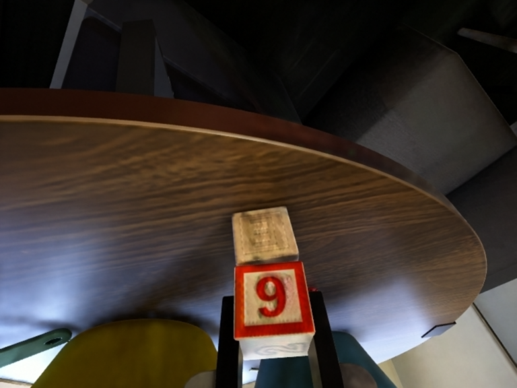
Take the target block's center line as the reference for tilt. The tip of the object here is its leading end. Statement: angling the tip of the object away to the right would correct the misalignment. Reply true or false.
false

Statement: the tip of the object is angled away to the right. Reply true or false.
true

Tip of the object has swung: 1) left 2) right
2
